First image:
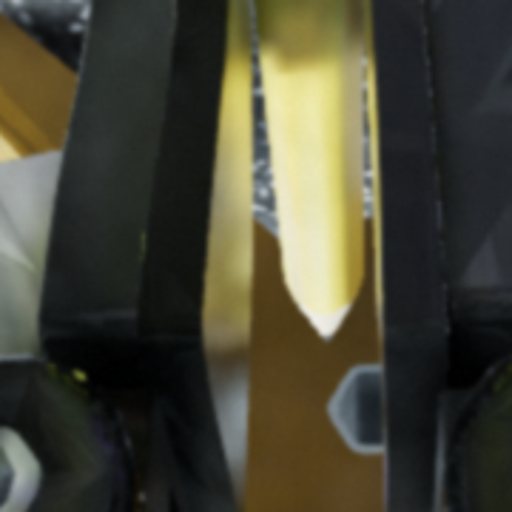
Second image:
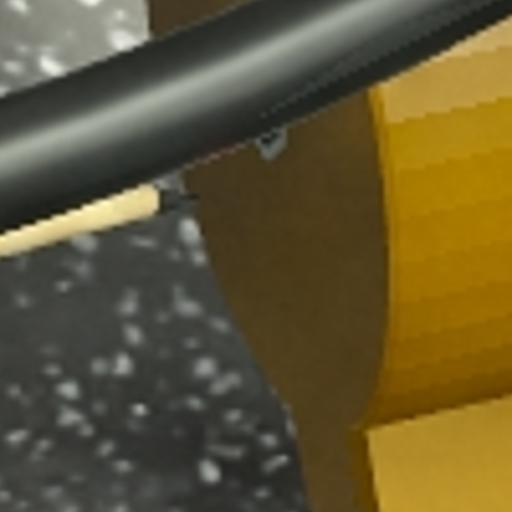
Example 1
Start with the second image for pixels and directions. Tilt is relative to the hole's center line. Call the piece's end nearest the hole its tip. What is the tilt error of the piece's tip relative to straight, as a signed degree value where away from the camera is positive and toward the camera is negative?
+10.0°
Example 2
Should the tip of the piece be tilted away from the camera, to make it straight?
No
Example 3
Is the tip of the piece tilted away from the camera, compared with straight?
Yes
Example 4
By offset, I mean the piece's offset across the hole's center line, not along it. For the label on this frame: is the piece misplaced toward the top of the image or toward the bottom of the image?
Bottom
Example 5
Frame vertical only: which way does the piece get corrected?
Toward the top
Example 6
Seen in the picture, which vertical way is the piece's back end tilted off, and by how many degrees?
Up, 9.2°
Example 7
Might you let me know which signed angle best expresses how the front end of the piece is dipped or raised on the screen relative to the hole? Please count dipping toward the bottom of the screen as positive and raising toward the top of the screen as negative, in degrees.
+9.2°
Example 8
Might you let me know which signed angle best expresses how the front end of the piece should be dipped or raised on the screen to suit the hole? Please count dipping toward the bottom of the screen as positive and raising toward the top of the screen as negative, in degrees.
-9.2°
